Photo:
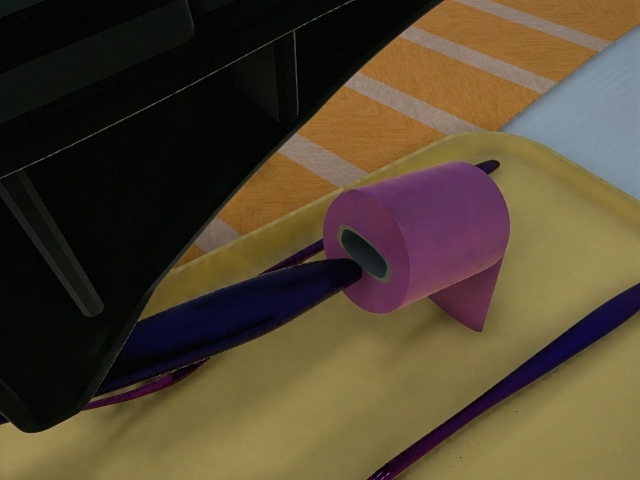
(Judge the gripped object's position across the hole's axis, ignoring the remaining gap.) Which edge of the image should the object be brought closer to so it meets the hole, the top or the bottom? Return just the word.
top
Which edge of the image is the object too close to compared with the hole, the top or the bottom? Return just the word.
bottom
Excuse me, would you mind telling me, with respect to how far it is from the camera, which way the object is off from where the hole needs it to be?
Too far from the camera
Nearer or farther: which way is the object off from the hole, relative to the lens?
Farther
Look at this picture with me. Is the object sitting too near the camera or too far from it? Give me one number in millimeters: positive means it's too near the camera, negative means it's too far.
-3.6 mm
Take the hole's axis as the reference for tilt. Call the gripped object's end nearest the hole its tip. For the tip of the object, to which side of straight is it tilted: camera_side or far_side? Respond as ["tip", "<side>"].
["tip", "camera_side"]
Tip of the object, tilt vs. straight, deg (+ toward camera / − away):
3.0°
